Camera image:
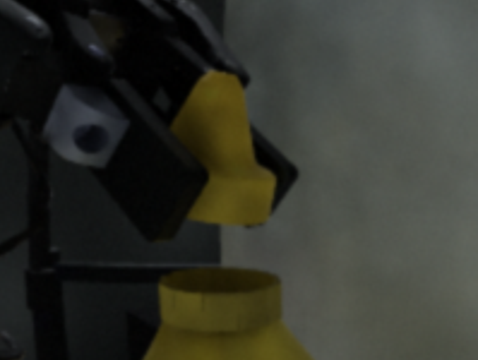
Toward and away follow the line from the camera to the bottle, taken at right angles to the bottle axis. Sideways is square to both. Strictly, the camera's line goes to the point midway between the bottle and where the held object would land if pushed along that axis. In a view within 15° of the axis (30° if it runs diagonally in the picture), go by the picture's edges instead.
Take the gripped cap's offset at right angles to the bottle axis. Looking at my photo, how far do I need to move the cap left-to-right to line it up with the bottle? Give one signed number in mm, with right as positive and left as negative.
+5 mm

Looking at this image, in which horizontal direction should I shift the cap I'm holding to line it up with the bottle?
To the right.

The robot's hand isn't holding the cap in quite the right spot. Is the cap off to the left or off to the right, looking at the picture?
It's off to the left.

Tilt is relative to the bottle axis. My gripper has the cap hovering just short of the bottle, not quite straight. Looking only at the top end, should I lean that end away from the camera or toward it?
Away from the camera.

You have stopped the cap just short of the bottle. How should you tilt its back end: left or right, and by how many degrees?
Left, 10°

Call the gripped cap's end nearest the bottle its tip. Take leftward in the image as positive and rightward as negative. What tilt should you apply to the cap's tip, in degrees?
-10°
